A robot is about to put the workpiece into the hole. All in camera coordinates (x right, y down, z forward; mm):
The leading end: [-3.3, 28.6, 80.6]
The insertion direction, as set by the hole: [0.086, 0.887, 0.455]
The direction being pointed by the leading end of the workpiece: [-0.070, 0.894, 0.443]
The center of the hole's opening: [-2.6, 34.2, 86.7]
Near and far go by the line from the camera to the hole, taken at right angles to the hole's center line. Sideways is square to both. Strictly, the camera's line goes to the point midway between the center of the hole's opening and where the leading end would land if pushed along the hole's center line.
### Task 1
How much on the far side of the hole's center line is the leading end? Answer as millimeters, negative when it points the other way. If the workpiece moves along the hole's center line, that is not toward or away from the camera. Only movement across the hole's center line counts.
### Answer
-2.8

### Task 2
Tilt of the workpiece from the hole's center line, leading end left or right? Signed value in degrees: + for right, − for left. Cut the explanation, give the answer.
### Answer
-9

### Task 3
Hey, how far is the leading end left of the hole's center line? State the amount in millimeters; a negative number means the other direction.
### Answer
0.5
